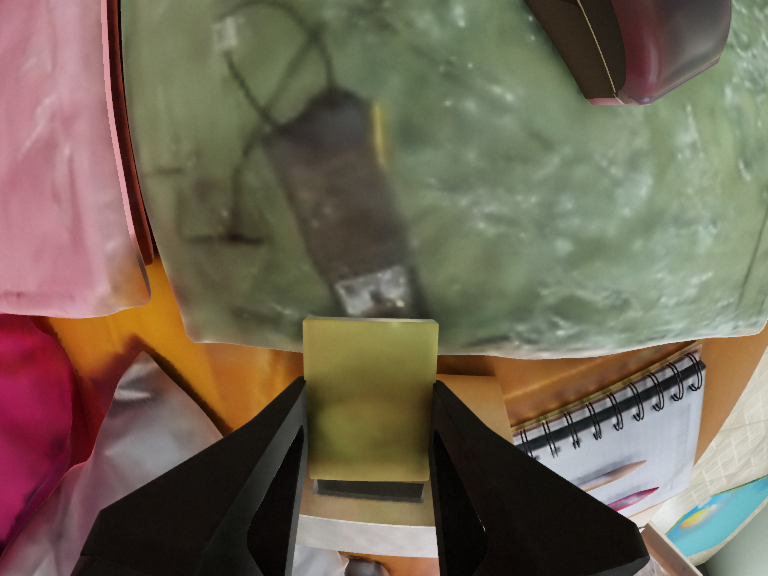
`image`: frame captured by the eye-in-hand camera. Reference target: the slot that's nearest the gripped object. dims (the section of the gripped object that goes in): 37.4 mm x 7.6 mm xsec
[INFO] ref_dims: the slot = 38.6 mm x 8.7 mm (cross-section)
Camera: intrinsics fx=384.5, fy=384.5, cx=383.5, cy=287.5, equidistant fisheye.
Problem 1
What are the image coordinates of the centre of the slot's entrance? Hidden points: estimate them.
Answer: (368, 489)
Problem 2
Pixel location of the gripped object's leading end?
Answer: (369, 476)
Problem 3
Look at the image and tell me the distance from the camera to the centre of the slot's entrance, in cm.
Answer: 13.9 cm
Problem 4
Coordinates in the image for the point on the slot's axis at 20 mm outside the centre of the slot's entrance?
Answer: (369, 455)
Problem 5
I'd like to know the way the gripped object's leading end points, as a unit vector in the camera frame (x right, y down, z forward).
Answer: [-0.02, 1.00, 0.06]
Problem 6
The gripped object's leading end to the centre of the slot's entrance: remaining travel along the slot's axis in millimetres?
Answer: 12.6 mm
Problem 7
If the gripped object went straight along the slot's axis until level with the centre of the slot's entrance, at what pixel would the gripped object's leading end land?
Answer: (368, 496)
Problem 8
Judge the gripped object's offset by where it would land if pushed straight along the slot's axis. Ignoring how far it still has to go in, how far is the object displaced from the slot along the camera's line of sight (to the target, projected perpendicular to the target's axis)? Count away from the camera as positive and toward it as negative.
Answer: -2.8 mm
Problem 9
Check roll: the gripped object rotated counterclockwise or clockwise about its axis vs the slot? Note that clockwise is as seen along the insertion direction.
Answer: Counterclockwise
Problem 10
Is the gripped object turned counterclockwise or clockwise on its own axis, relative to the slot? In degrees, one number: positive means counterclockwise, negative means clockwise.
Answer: 5
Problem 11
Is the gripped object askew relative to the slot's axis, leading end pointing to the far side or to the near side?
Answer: Near side
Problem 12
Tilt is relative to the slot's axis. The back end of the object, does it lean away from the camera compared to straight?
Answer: Yes
